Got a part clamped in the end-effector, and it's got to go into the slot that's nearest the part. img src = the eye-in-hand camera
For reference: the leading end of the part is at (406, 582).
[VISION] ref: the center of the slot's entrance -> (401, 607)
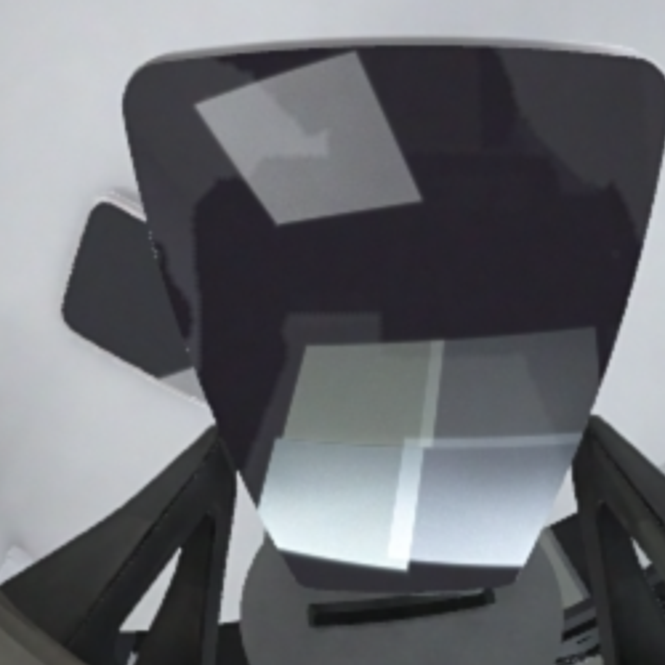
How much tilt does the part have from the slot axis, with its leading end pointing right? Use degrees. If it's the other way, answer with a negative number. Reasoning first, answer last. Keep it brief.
Leading end at (406, 582)
50 mm back along its center line: (404, 524)
If it were straight, that would be at (409, 533)
The difference has a component of 4.9 px left
At about 3.76 px/mm, that's 4.9 / 3.76 = 1.3 mm
Its tail end leans asin(1.3 / 50) = 1° that way, so its leading end points right
So: +1

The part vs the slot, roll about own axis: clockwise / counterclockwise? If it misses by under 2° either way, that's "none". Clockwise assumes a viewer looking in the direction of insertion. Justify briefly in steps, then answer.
Across its leading end, its midline runs from (308, 579) to (505, 577)
Matched to the slot, that would run from (308, 591) to (502, 565)
So it's rolled about 8° clockwise
So: Clockwise

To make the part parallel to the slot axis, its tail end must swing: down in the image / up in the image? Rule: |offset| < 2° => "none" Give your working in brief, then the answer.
Leading end at (406, 582)
50 mm back along its center line: (404, 524)
If it were straight, that would be at (409, 533)
The difference has a component of 8.9 px up in the image
At about 3.25 px/mm, that's 8.9 / 3.25 = 2.7 mm
Its tail end leans asin(2.7 / 50) = 3° that way, so its leading end points down in the image
So: Down

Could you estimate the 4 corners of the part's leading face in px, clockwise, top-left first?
(309, 568), (503, 566), (506, 587), (307, 589)

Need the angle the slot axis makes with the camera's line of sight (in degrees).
13°

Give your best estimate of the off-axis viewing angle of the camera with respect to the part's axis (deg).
19°

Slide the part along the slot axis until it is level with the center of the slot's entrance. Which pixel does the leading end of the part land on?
(405, 604)
